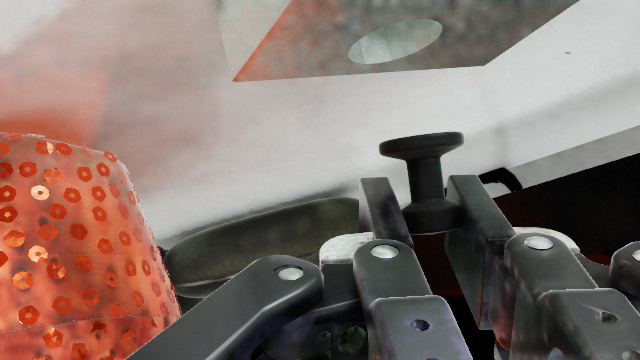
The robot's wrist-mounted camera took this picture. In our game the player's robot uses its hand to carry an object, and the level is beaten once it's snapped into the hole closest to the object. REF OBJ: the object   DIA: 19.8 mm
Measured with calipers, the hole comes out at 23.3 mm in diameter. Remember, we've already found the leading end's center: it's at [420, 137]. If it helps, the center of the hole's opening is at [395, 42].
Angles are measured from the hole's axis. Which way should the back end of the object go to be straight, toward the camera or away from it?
Toward the camera, by 9°.

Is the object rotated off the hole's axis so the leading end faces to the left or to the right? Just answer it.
Right

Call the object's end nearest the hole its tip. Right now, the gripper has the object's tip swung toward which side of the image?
Right
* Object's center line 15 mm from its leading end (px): [428, 200]
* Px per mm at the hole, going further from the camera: 1.5
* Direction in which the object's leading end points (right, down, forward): [-0.12, -0.99, 0.02]
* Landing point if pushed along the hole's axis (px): [393, 43]
